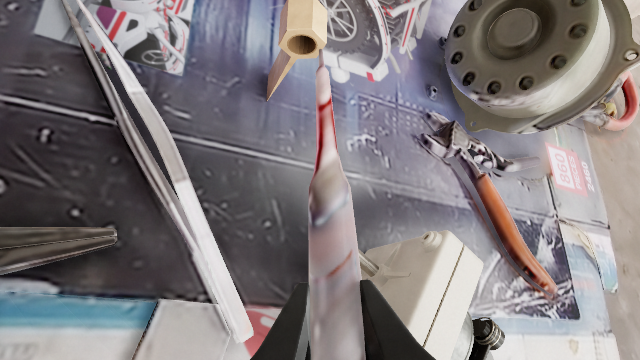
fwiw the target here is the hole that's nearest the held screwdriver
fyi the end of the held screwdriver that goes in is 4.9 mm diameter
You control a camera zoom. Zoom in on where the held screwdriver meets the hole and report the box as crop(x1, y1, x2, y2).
crop(270, 20, 380, 130)
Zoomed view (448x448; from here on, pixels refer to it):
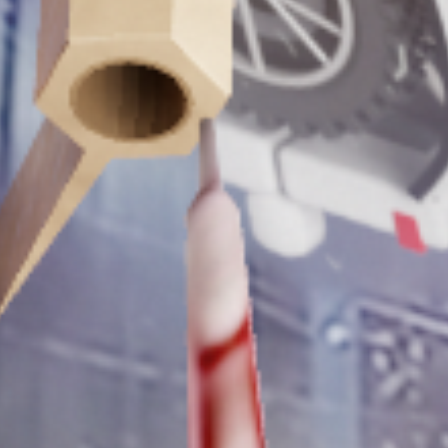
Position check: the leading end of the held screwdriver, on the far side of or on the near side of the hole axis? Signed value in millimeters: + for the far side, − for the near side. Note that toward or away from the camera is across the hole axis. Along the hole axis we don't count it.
-0.4
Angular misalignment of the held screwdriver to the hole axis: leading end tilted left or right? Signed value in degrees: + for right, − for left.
-4
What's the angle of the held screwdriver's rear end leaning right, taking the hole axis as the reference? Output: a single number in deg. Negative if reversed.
4
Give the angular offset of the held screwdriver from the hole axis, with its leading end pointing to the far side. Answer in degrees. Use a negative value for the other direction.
5
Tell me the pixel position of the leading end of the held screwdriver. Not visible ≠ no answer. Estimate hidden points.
(206, 121)
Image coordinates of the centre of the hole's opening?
(131, 102)
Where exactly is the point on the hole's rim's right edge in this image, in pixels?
(187, 104)
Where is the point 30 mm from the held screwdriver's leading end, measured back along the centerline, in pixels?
(223, 386)
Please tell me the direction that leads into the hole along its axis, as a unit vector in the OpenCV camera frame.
[0.02, -0.93, 0.36]
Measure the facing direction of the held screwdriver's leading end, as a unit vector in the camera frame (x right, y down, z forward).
[-0.05, -0.90, 0.43]
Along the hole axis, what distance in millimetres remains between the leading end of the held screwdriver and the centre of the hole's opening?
2.2 mm
